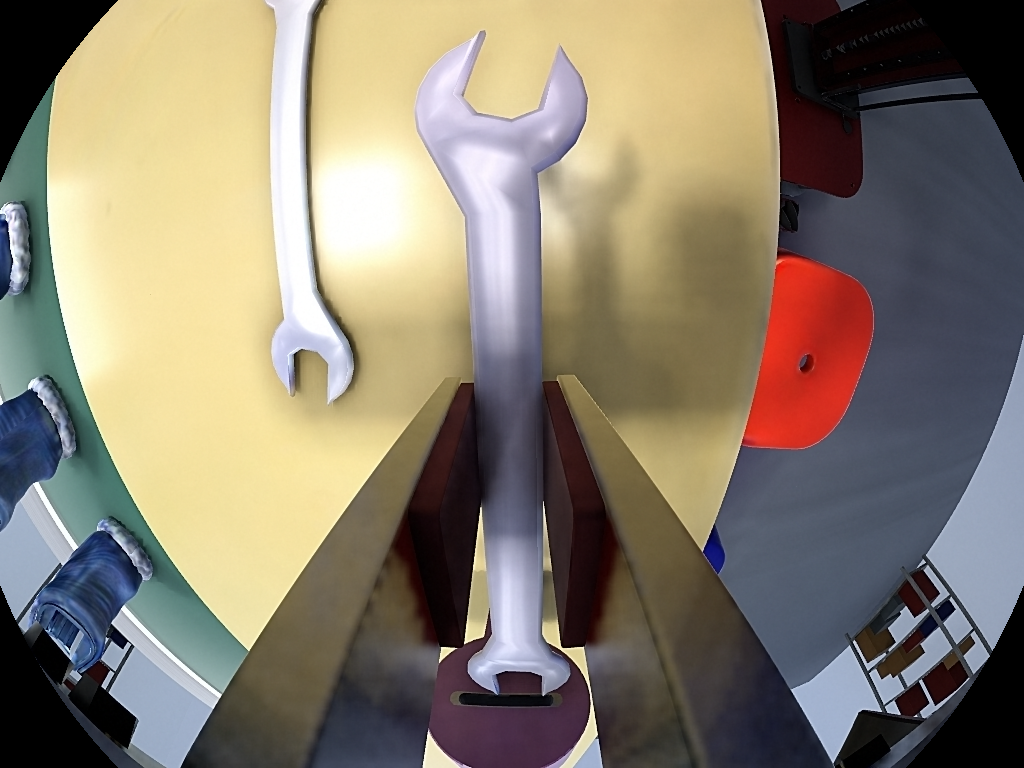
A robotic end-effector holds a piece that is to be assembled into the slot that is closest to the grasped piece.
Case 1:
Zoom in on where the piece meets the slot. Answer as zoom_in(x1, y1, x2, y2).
zoom_in(350, 348, 770, 768)
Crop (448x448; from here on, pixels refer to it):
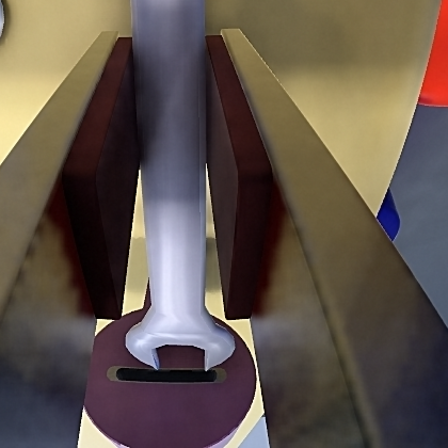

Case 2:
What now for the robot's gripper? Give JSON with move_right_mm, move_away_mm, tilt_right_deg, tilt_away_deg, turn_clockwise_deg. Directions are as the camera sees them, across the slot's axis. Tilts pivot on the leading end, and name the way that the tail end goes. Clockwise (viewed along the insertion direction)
{"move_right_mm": -5.0, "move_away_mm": -1.5, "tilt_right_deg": -1, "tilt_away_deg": -6, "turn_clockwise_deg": -3}

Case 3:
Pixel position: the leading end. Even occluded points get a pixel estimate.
[181, 367]

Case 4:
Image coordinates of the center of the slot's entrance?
[166, 375]

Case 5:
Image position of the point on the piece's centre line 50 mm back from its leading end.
[178, 280]

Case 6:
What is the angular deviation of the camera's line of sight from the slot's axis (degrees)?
18°

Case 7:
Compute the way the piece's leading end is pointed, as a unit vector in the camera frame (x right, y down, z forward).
[0.03, 0.95, 0.31]

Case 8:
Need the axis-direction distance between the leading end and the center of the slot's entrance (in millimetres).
3.5 mm

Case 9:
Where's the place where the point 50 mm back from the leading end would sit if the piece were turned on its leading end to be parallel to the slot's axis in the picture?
[178, 299]

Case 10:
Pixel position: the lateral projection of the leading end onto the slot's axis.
[165, 372]

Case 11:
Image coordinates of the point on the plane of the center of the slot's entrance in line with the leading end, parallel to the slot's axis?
[181, 370]
